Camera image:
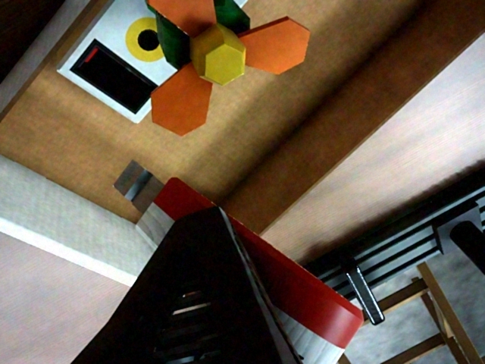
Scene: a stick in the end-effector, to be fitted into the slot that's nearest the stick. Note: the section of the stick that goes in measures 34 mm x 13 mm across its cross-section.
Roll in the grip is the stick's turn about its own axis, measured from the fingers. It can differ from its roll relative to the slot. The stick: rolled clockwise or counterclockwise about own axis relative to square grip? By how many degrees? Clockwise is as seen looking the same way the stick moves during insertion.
11.9° counterclockwise
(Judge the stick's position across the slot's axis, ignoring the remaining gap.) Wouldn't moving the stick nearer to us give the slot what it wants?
Yes
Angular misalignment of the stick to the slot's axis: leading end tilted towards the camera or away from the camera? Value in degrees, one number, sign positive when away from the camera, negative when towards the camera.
+10.0
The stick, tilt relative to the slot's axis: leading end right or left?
left
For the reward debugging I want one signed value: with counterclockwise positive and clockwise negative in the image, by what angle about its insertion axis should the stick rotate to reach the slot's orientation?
4.4°
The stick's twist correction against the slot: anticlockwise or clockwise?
The twist correction is anticlockwise.
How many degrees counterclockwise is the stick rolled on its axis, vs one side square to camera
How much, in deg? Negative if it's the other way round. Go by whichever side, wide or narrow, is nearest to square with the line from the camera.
+5.9
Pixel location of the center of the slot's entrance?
[116, 78]
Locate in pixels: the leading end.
[151, 190]
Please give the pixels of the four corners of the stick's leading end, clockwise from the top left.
[130, 158], [186, 196], [169, 219], [111, 183]
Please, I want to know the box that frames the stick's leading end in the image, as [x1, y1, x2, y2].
[111, 158, 186, 219]
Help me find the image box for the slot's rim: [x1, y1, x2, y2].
[74, 43, 155, 110]
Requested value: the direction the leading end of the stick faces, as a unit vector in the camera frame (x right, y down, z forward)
[-0.57, -0.34, 0.75]
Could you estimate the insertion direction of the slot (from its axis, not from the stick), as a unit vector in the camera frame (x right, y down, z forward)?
[-0.27, -0.57, 0.77]
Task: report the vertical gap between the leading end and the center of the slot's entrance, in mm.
86
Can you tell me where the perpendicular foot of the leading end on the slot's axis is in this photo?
[130, 166]
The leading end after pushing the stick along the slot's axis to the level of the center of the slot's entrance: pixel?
[131, 99]
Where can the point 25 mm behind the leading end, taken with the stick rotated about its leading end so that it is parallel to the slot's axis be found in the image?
[159, 229]
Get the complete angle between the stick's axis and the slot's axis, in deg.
21.7
